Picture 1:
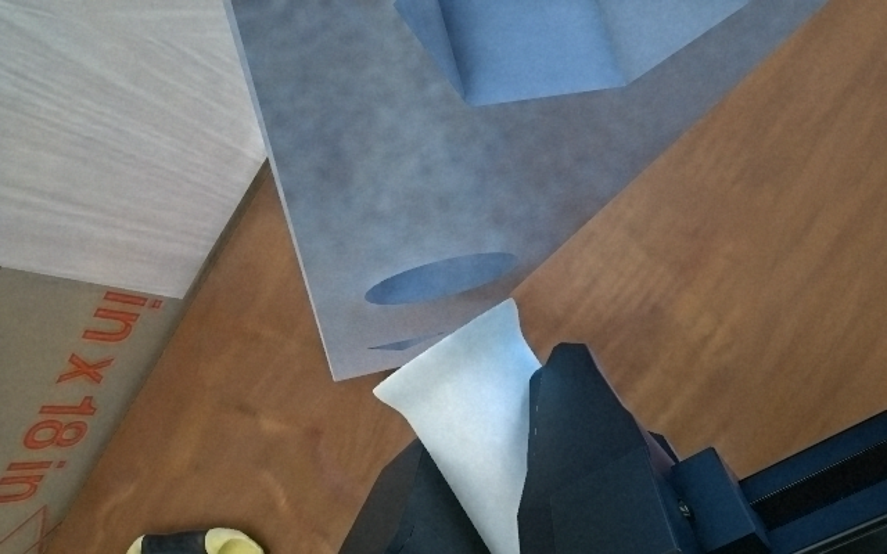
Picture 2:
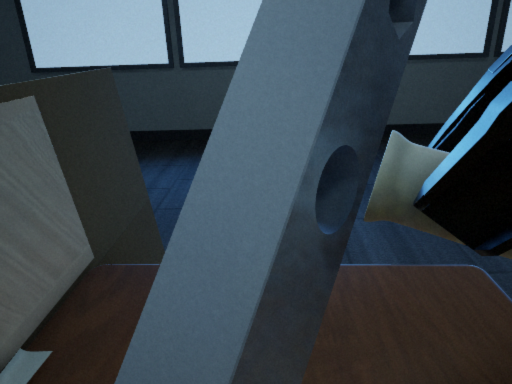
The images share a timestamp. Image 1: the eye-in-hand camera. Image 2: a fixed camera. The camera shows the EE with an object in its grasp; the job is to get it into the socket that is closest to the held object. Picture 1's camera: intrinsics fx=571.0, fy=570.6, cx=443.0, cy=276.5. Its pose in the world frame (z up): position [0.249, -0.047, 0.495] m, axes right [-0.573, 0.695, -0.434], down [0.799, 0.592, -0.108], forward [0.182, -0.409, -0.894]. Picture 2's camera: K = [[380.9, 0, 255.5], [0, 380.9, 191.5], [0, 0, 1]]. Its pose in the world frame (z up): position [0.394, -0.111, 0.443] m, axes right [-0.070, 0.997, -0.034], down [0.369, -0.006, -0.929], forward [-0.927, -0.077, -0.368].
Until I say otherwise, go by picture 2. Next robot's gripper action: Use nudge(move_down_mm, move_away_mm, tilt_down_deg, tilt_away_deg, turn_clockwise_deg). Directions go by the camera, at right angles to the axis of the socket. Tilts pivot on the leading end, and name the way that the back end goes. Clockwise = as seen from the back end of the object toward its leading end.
nudge(7.2, 2.5, -5, -19, 0)
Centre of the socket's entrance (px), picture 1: [442, 280]
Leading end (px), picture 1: [443, 344]
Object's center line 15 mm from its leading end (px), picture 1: [490, 415]
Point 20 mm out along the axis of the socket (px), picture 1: [467, 380]
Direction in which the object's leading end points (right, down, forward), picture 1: [-0.55, -0.82, 0.14]
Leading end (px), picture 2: [377, 175]
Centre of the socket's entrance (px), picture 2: [338, 190]
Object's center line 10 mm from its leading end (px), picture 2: [410, 185]
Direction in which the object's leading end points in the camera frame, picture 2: [-0.91, -0.30, 0.29]
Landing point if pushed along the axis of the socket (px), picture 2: [340, 168]
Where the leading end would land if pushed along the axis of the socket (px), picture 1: [426, 276]
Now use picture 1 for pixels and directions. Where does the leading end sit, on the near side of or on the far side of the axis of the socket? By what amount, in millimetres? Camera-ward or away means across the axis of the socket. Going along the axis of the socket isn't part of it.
7 mm to the near side
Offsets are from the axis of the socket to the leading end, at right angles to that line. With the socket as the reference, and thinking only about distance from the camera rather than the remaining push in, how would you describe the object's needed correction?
Further from the camera
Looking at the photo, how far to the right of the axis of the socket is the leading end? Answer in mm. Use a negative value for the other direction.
-3
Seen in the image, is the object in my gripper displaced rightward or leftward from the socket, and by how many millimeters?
Leftward, 3 mm
